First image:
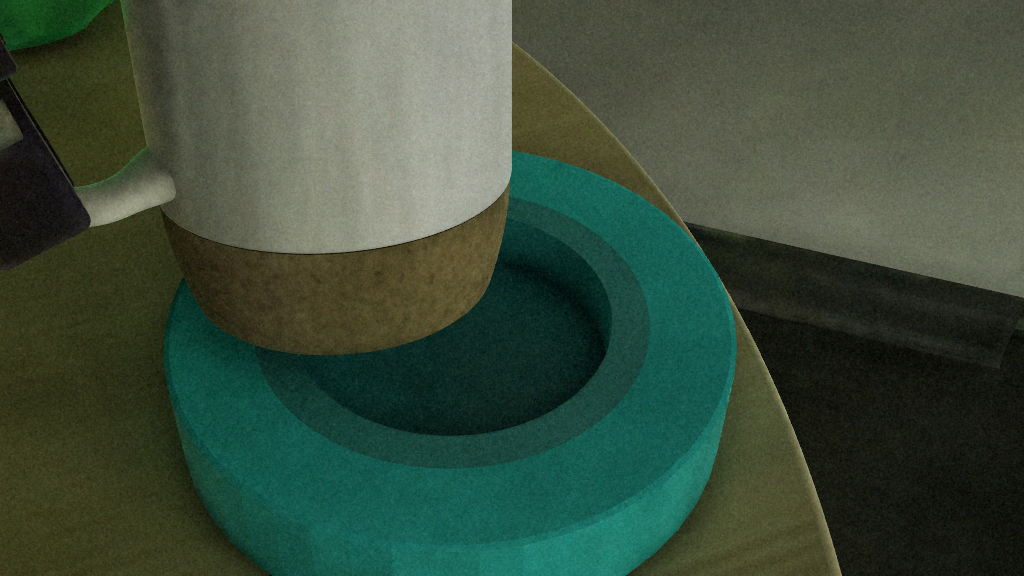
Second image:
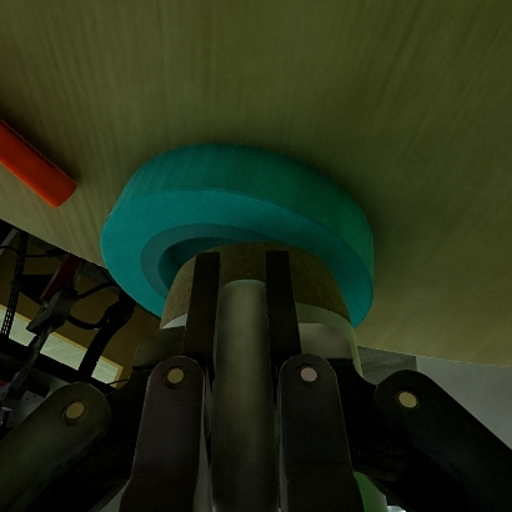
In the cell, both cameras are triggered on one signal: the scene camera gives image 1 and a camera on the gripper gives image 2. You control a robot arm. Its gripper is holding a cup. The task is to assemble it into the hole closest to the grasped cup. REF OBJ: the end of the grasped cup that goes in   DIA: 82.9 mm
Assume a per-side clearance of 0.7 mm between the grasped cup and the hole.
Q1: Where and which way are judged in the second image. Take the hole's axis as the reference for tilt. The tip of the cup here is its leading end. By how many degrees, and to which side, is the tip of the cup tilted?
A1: 13.2° to the left
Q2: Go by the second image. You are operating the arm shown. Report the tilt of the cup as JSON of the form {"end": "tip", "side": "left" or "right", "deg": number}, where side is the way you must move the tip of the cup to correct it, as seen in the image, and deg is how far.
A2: {"end": "tip", "side": "right", "deg": 13.2}
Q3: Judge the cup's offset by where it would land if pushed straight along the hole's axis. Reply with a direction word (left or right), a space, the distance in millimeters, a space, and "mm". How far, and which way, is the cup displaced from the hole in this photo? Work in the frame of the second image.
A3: right 10 mm
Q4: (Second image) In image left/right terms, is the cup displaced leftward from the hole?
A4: No
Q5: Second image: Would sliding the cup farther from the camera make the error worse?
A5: No
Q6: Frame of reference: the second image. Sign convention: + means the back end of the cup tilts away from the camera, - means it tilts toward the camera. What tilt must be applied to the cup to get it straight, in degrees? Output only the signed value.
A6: -2.7
